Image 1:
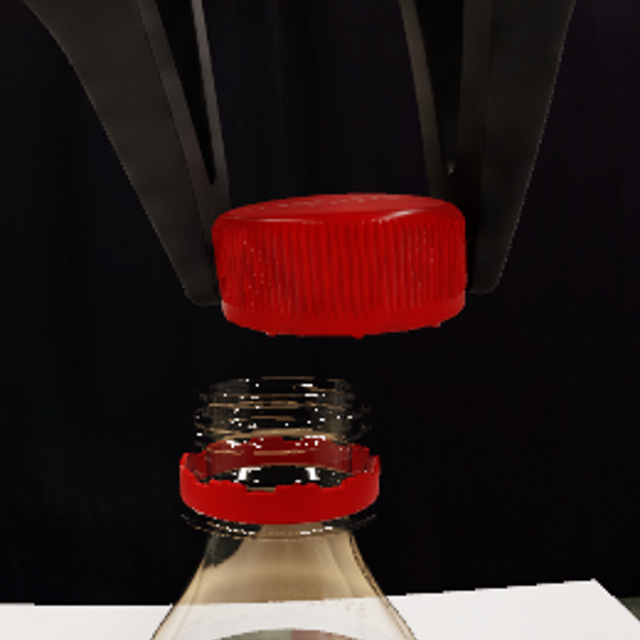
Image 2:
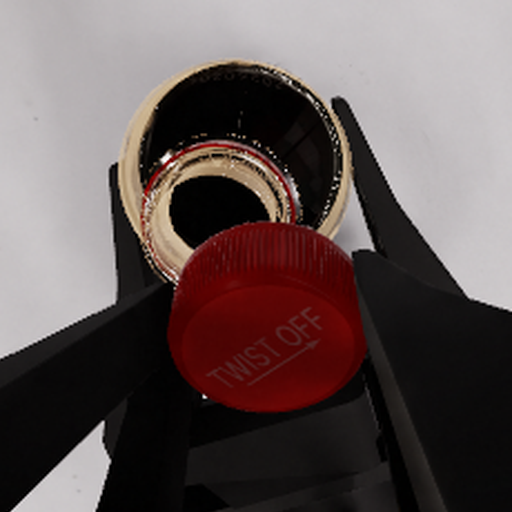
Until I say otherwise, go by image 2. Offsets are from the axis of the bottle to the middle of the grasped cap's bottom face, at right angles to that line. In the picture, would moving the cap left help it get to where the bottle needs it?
Yes
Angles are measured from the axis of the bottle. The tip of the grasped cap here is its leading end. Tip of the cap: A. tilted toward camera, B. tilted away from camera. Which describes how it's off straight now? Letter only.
A
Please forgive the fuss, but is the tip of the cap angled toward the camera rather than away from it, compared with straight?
Yes
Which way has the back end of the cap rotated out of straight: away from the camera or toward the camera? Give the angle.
Away from the camera, 18°
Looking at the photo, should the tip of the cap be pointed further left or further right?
It should be pointed further right.
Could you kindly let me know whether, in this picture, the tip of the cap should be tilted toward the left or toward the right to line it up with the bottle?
The tip should be tilted toward the right.
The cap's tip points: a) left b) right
a
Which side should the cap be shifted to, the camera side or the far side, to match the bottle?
The camera side, 4.2 mm.
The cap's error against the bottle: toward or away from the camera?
Away
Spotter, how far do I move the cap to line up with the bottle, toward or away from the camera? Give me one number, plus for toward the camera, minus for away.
+4.2 mm
